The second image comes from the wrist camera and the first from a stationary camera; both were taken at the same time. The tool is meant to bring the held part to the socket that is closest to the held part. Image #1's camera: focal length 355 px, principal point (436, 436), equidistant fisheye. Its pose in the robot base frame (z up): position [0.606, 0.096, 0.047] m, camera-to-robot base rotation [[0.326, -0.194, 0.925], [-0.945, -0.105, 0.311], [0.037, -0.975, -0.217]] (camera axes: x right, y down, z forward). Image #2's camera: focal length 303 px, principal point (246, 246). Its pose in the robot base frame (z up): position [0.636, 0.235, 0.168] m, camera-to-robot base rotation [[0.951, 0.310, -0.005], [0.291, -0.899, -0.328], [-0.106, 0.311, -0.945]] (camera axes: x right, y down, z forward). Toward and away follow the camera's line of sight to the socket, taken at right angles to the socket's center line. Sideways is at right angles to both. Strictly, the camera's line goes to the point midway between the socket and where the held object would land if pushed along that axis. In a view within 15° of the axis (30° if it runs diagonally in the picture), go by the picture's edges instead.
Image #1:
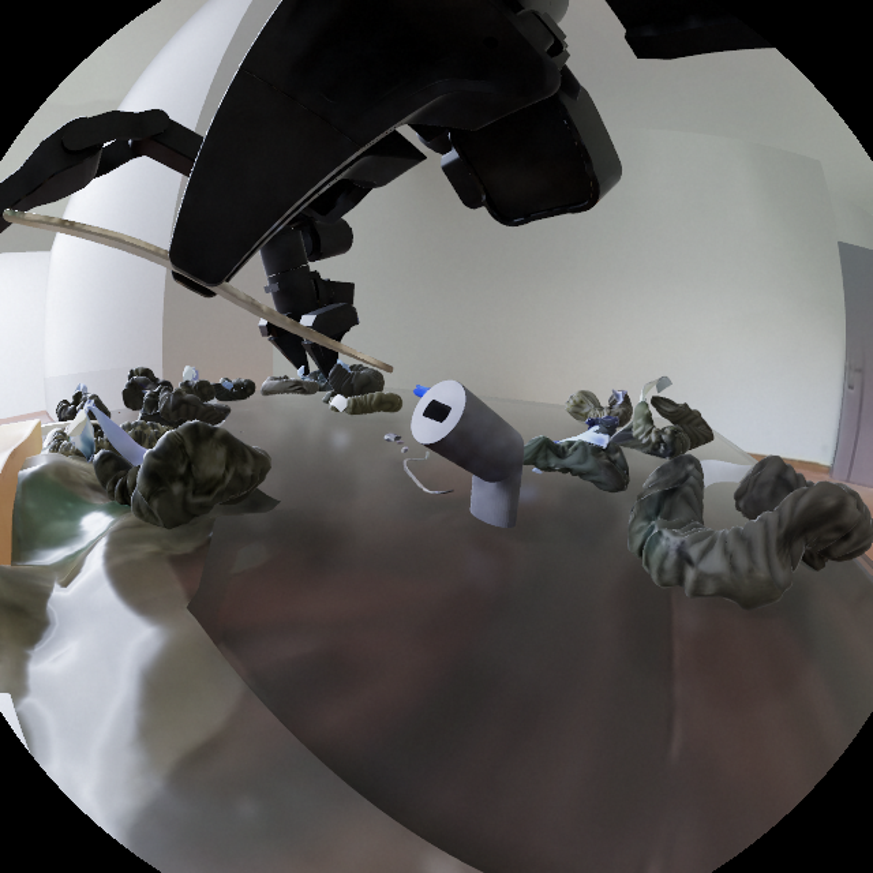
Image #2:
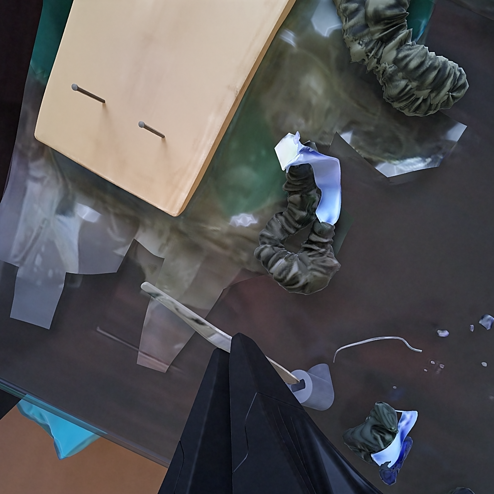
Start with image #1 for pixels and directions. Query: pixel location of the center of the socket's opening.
(436, 410)
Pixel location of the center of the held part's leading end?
(393, 370)
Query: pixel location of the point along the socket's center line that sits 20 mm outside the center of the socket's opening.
(372, 366)
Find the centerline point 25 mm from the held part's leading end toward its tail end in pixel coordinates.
(293, 324)
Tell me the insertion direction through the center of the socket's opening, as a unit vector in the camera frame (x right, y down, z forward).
[0.65, 0.41, 0.64]
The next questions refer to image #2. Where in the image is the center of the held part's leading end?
(295, 382)
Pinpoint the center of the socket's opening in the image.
(298, 386)
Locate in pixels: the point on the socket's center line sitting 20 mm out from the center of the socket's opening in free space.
(278, 378)
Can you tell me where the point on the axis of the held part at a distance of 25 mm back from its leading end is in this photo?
(266, 364)
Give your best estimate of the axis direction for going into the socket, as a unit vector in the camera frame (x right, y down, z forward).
[0.61, 0.48, 0.63]
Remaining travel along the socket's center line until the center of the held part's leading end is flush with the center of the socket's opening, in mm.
12.5 mm
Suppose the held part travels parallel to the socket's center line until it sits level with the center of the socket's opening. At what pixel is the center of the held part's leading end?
(307, 387)
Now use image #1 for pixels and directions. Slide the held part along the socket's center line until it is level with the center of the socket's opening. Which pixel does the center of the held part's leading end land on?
(429, 397)
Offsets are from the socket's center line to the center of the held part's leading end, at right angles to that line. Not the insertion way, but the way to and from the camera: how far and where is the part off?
5.6 mm too far from the camera
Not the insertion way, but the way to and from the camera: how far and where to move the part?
5.6 mm closer to the camera
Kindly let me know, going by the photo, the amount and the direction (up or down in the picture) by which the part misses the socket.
Up, 1.7 mm
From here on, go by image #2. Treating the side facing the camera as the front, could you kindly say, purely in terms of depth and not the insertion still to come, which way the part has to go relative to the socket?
Toward the back
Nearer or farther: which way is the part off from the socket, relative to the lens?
Nearer
